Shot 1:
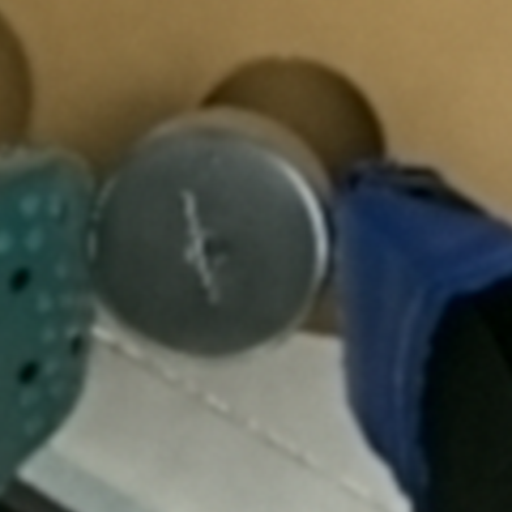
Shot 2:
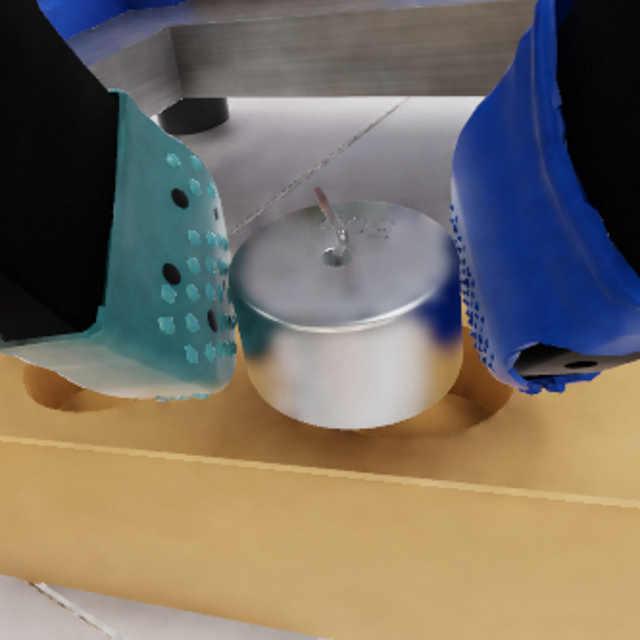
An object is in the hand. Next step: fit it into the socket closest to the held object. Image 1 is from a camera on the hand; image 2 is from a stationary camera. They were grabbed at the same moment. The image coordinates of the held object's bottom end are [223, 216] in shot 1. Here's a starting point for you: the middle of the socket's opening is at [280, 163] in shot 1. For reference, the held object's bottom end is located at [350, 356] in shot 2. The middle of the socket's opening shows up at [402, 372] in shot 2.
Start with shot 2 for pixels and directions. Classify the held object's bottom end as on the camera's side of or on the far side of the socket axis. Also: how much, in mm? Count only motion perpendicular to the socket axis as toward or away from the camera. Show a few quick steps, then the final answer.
Leading end at [350, 356], socket at [402, 372]
Gap along the axis ≈ 6.7 mm
Pushed straight in, it lands at [356, 401]
Its miss has a component of 27.5 px towards the camera
Scale that way ≈ 4.89 px/mm
Offset = 27.5 / 4.89 = 5.6 mm
Answer: 5.6 mm to the camera's side
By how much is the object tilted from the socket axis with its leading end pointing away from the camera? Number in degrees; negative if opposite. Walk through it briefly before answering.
If it were straight, the object would be seen about 55° from end-on
It's seen about 49° from end-on
Its tail end leans 55 - 49 = 6° towards the camera, so its leading end points away from the camera
Answer: 6
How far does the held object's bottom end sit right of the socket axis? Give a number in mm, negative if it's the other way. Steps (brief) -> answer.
Leading end at [350, 356], socket at [402, 372]
Gap along the axis ≈ 6.7 mm
Pushed straight in, it lands at [356, 401]
Its miss has a component of 48.7 px left
Scale that way ≈ 8.44 px/mm
Offset = 48.7 / 8.44 = 5.8 mm
Answer: -5.8
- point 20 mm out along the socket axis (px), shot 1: [268, 175]
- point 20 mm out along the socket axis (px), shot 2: [388, 232]
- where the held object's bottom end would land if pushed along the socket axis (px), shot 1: [229, 210]
